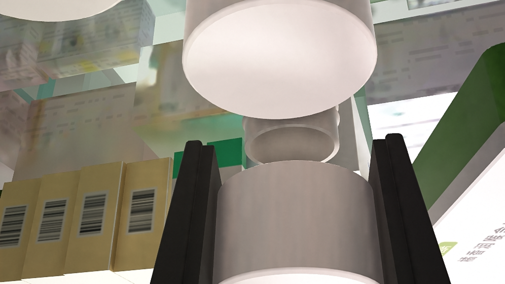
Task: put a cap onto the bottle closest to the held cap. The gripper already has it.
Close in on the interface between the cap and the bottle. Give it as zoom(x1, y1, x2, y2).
zoom(150, 24, 410, 284)
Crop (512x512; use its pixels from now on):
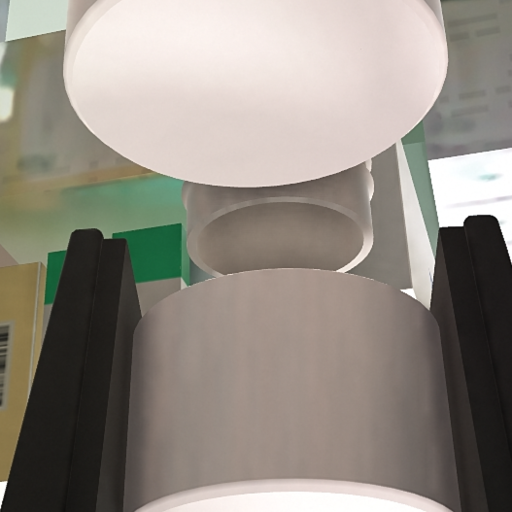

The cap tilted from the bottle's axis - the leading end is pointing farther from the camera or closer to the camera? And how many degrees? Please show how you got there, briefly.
Leading end at [285, 345]
20 mm back along its center line: [289, 492]
If it were straight, that would be at [292, 495]
The difference has a component of 2.8 px closer to the camera
At about 2.28 px/mm, that's 2.8 / 2.28 = 1.2 mm
Its tail end leans asin(1.2 / 20) = 3° that way, so its leading end points farther from the camera
So: 3° farther

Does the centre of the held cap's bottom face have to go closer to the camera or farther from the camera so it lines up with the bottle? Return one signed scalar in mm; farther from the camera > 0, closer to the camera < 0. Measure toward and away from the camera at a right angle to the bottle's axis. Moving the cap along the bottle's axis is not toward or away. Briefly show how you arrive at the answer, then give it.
Leading end at [285, 345], bottle at [279, 245]
Gap along the axis ≈ 15.3 mm
Pushed straight on, it lands at [280, 244]
Its miss has a component of 0.8 px closer to the camera
Scale that way ≈ 3.46 px/mm
Offset = 0.8 / 3.46 = 0.2 mm
So: 0.2

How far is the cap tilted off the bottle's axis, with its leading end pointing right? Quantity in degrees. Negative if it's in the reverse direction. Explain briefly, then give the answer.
Leading end at [285, 345]
20 mm back along its center line: [289, 492]
If it were straight, that would be at [292, 495]
The difference has a component of 2.7 px left
At about 8.2 px/mm, that's 2.7 / 8.2 = 0.3 mm
Its tail end leans asin(0.3 / 20) = 1° that way, so its leading end points right
So: 1

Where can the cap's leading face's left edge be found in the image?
[134, 349]

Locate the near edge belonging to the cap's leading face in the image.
[281, 266]

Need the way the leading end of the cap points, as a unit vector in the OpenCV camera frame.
[0.02, -0.84, 0.55]

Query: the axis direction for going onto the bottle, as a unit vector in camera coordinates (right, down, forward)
[0.00, -0.87, 0.50]
